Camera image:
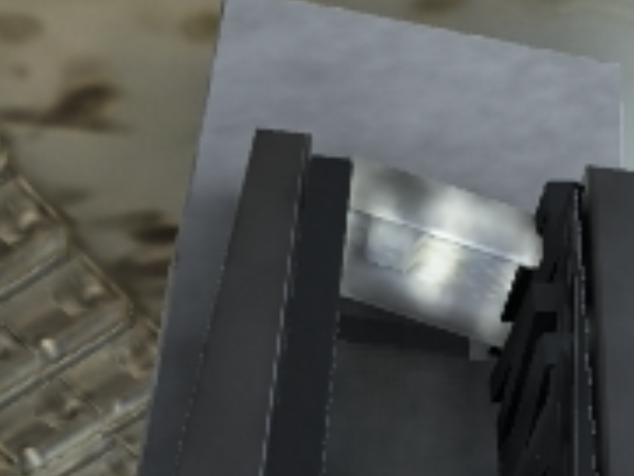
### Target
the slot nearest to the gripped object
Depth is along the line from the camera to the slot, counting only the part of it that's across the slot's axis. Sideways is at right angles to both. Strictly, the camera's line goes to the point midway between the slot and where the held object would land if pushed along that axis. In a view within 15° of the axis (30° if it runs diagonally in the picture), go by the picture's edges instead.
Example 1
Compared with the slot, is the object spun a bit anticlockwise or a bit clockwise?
clockwise
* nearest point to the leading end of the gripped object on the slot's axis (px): (406, 278)
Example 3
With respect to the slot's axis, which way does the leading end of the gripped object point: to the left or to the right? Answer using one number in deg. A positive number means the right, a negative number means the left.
7.2
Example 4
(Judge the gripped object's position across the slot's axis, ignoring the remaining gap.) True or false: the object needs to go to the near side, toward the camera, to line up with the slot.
False
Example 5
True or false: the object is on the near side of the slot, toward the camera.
True
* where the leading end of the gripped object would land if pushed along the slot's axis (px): (405, 335)
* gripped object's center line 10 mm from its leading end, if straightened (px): (450, 240)
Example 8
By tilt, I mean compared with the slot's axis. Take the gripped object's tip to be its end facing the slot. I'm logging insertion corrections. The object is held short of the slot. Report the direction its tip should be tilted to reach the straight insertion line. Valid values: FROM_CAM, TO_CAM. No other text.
FROM_CAM
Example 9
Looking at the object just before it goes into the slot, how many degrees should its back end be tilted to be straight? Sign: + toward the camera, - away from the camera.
+3.5°
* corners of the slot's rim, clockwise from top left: (293, 265), (492, 296), (489, 361), (285, 332)
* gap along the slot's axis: 0.0065 m
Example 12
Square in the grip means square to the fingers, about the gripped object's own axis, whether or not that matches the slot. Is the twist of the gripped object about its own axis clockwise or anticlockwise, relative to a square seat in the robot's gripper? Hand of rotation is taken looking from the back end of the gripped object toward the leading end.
clockwise
